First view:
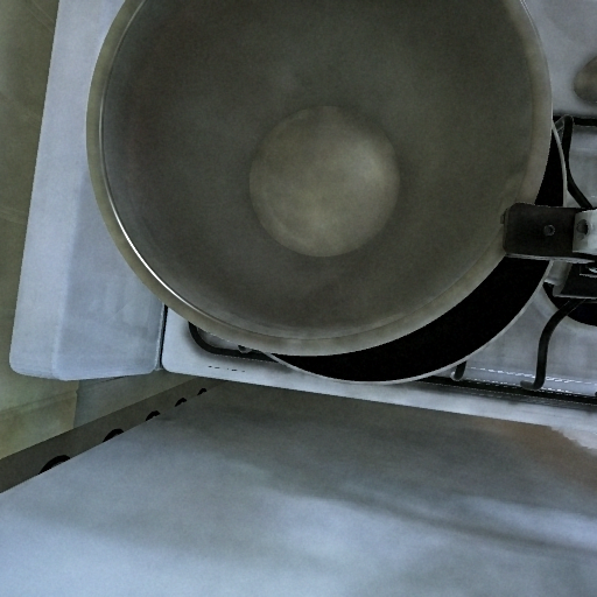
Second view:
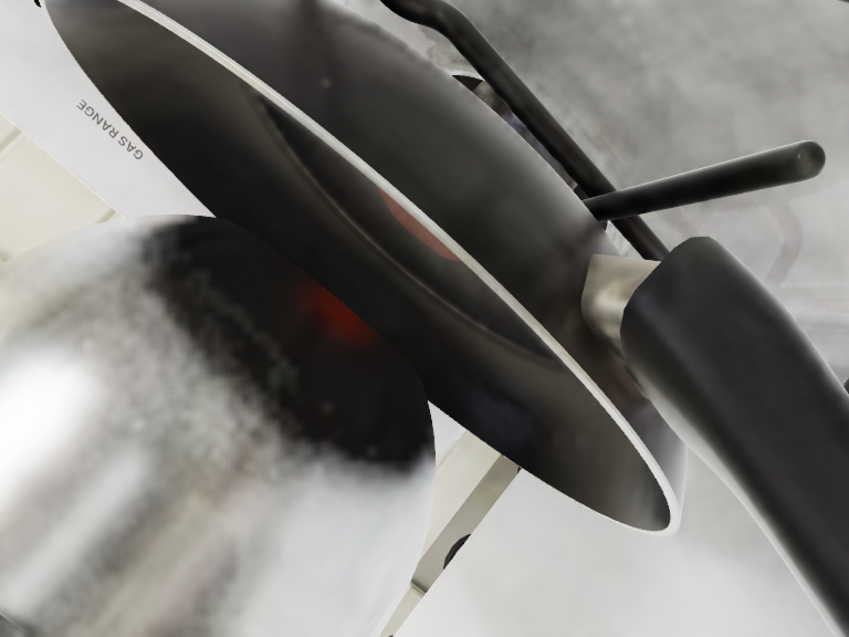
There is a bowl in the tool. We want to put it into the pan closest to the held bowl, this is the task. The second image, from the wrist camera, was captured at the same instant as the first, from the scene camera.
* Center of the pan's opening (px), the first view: (366, 193)
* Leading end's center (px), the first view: (323, 182)
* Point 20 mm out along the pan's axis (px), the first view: (367, 186)
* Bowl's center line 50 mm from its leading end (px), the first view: (317, 161)
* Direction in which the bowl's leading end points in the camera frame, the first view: [0.12, 0.01, 0.99]
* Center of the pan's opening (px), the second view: (354, 301)
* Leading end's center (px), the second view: (323, 303)
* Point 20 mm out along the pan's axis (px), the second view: (319, 341)
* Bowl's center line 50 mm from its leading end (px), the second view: (245, 397)
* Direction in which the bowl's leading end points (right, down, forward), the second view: [0.61, -0.77, 0.17]
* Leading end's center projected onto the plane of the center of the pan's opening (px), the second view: (332, 294)
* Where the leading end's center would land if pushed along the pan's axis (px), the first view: (323, 184)
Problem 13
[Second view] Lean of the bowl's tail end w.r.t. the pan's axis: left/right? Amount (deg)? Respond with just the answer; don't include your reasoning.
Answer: Right, 1.5 degrees
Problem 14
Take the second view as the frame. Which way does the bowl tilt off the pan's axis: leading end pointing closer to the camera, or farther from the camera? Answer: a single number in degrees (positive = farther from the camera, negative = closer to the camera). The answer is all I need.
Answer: -0.8
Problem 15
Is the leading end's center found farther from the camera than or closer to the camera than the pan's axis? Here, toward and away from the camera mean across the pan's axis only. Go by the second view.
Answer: Farther
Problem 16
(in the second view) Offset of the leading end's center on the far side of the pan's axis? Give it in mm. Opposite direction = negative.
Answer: 30
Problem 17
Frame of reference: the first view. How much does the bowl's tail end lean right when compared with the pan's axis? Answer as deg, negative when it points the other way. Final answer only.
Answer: -0.8
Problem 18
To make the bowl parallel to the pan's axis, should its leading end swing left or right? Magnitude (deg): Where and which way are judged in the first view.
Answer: Left, 0.8 degrees
